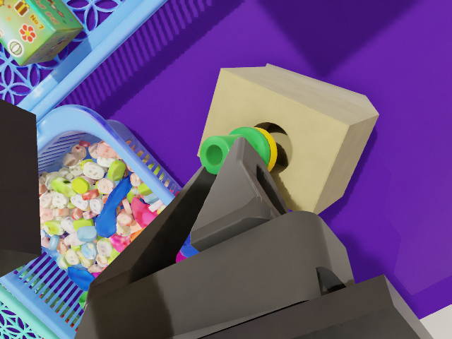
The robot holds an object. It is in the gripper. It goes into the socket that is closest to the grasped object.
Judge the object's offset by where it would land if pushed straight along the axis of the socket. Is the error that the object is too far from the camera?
Yes
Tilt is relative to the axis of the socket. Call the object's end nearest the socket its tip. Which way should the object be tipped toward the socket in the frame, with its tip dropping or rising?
rising
